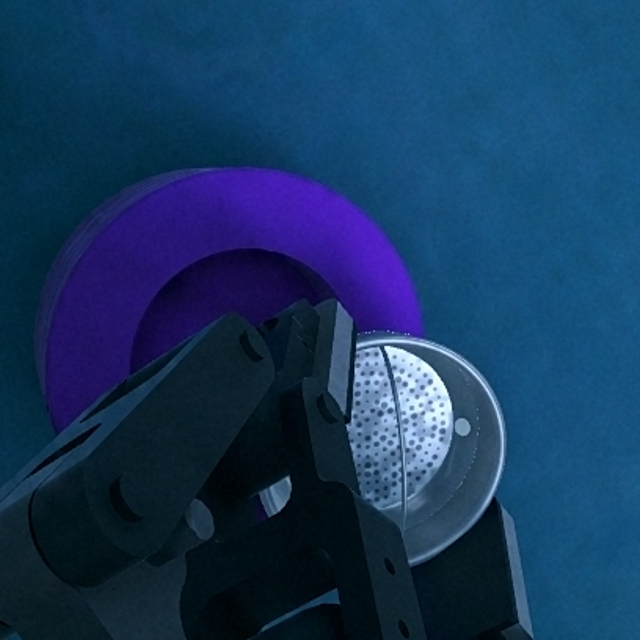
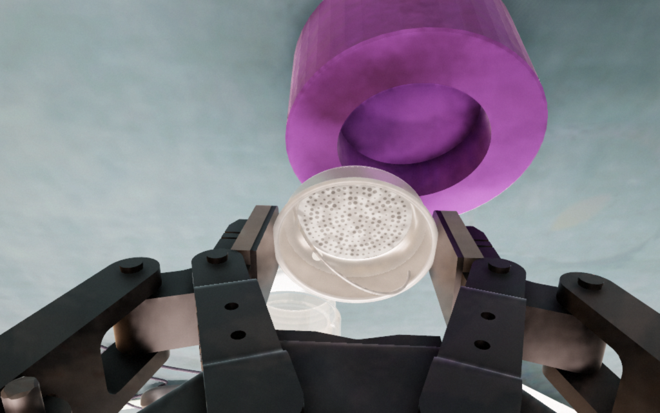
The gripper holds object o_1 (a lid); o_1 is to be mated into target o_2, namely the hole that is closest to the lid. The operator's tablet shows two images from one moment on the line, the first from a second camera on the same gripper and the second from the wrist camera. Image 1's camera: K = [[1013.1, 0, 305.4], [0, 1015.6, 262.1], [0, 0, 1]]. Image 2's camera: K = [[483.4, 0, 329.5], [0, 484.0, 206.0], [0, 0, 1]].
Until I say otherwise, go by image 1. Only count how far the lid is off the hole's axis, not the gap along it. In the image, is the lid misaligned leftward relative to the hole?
No

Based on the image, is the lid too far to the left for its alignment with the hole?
No

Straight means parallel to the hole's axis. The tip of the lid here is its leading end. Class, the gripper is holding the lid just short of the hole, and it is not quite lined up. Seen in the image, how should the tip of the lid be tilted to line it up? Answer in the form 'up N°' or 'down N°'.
down 8.9°

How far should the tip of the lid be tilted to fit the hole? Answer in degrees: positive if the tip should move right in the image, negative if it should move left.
-8.0°

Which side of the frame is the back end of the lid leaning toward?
Left

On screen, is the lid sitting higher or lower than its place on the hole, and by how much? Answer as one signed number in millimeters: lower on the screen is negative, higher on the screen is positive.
-10.5 mm
